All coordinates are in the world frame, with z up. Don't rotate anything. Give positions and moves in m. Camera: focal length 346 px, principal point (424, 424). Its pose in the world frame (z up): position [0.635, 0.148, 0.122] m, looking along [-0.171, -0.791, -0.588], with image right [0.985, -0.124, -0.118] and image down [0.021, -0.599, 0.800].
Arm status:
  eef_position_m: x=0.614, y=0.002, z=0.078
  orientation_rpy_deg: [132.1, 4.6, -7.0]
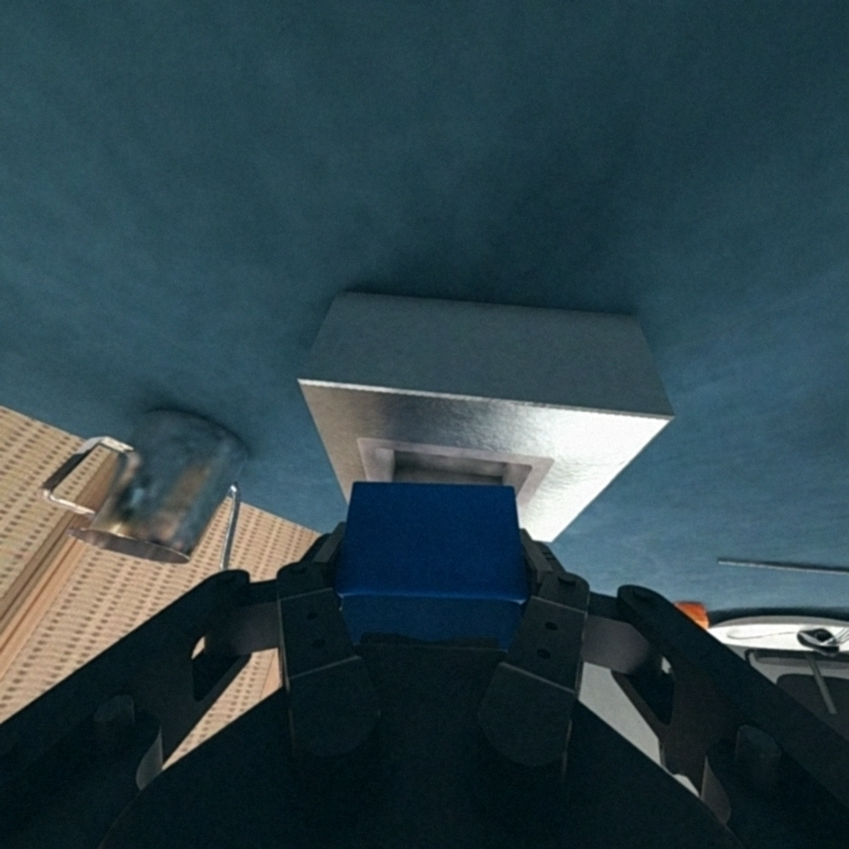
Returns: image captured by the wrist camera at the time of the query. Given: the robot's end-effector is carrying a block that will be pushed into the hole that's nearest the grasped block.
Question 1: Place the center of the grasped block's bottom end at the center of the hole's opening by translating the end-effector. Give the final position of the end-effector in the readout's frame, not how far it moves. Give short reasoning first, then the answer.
Now at x=0.614, y=0.002, z=0.078
Move by x=0.006, y=0.000, z=-0.012
x: 0.614 + 0.006 = 0.620
y: 0.002 + 0.000 = 0.002
z: 0.078 - 0.012 = 0.066
So: x=0.620, y=0.002, z=0.066
